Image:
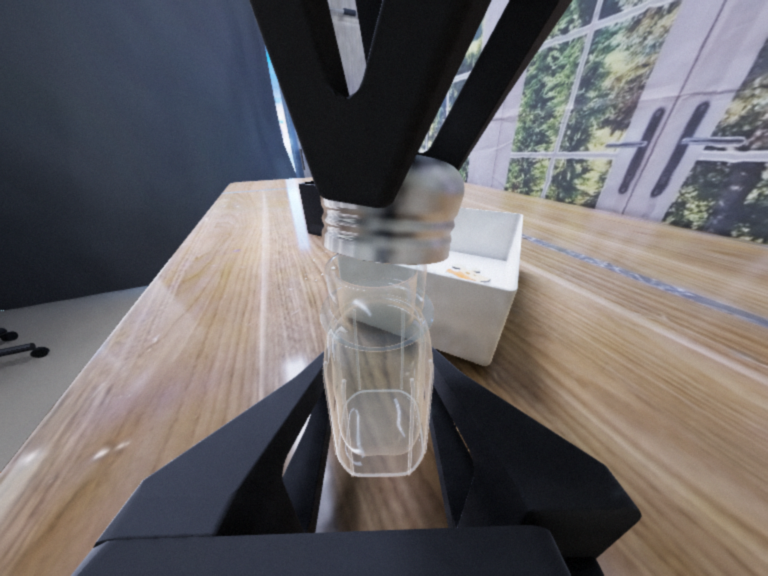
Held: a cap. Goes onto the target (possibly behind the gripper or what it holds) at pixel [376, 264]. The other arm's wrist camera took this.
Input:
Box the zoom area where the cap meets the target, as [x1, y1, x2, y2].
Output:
[280, 170, 480, 370]
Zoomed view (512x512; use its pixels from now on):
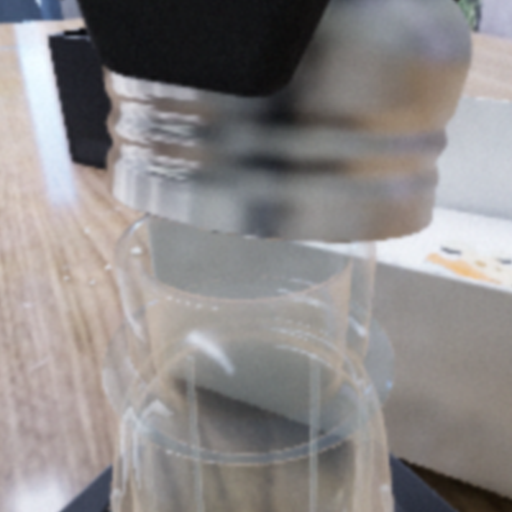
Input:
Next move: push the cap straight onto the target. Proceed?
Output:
No. Swing the cap's top 7° left and 11° closer to the camera, pivoting on its bottom. Move the cap 2.8 mm left and 3.1 mm farther from the camera. Then push it straight on.
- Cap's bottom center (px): [270, 196]
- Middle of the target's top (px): [245, 241]
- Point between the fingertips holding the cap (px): [282, 92]
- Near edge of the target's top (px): [244, 314]
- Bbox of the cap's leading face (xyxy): [106, 166, 431, 243]
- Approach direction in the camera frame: [0.01, 0.84, 0.54]
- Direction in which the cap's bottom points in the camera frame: [-0.10, 0.92, 0.37]
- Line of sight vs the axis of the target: 63°
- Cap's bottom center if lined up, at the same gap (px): [244, 185]
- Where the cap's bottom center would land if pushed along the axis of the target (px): [270, 253]
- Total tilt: 13°
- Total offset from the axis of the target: 4.2 mm
